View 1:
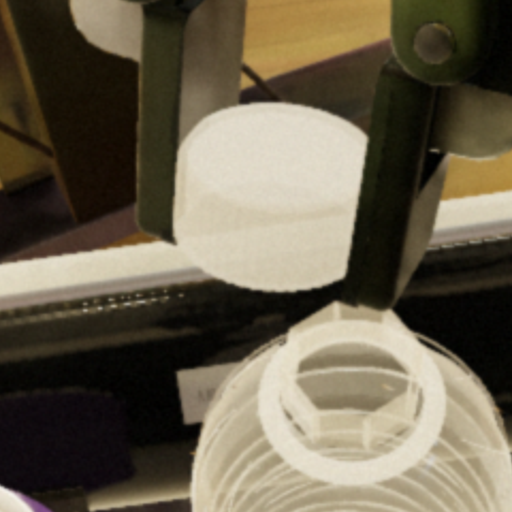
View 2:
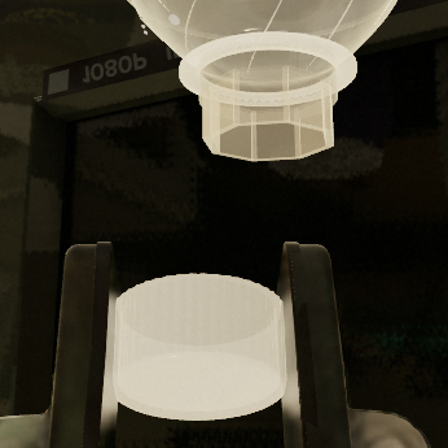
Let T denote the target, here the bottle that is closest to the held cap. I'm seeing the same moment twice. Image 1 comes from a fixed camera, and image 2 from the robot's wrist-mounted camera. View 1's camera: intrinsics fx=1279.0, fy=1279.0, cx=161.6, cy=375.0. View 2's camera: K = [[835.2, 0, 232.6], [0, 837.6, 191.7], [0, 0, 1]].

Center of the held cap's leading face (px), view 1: (272, 230)
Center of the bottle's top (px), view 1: (352, 361)
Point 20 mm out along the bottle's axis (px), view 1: (352, 293)
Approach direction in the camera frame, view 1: [0.12, 0.50, 0.86]
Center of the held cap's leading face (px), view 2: (198, 314)
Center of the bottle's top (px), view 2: (269, 142)
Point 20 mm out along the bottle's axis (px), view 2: (272, 254)
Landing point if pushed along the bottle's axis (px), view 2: (198, 142)
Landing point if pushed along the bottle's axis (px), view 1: (281, 338)

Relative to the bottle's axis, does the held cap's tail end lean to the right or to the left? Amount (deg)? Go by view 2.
Right, 1°

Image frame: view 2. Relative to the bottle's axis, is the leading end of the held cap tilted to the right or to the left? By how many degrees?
Left, 1°

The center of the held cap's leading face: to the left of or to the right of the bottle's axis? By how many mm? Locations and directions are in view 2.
Left, 12.5 mm

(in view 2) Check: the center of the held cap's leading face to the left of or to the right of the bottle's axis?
Left

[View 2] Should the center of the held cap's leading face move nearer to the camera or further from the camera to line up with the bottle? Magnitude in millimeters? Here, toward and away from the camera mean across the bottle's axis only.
Further, 0.5 mm

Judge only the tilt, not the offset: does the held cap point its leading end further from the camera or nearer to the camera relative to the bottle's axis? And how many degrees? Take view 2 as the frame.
Further, 20°

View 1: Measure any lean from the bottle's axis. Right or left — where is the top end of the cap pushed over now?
It is pushed over to the right.

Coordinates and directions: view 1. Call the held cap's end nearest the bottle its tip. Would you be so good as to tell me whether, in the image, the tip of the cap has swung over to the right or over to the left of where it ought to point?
It has swung 8° over to the left.

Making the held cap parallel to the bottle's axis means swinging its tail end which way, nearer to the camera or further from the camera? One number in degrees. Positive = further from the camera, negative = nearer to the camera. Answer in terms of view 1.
-18
